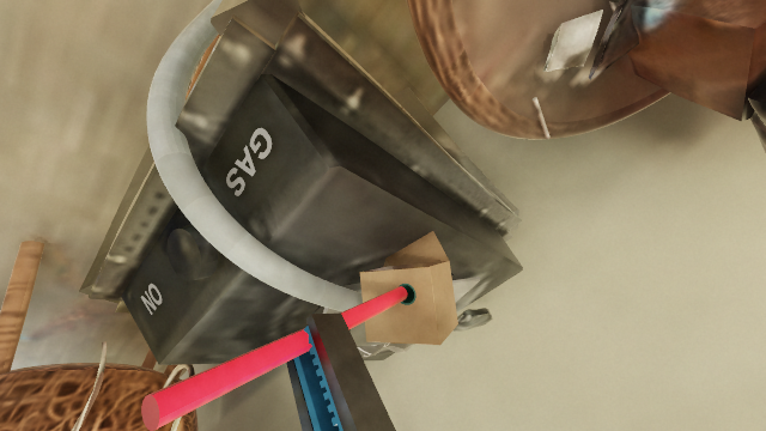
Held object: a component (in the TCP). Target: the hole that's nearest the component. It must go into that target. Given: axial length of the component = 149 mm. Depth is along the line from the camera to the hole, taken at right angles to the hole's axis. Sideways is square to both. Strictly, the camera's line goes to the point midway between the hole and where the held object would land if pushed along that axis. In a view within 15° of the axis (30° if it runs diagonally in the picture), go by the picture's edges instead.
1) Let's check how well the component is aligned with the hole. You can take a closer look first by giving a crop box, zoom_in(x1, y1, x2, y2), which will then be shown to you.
zoom_in(340, 230, 460, 350)
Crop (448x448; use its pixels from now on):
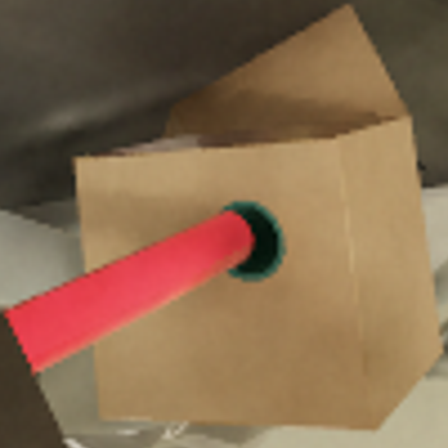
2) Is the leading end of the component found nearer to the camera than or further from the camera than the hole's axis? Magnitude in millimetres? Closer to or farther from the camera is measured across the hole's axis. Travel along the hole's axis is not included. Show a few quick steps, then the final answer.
Leading end at (228, 238), hole at (247, 241)
Gap along the axis ≈ 2.8 mm
Pushed straight in, it lands at (233, 236)
Its miss has a component of 10.4 px further from the camera
Scale that way ≈ 4.77 px/mm
Offset = 10.4 / 4.77 = 2.2 mm
Answer: 2.2 mm further
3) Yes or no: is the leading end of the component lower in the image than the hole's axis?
No
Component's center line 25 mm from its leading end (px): (169, 266)
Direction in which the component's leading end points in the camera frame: [0.45, 0.06, 0.89]
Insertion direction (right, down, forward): [0.46, 0.07, 0.88]
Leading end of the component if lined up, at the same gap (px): (241, 243)
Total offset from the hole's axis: 2.8 mm
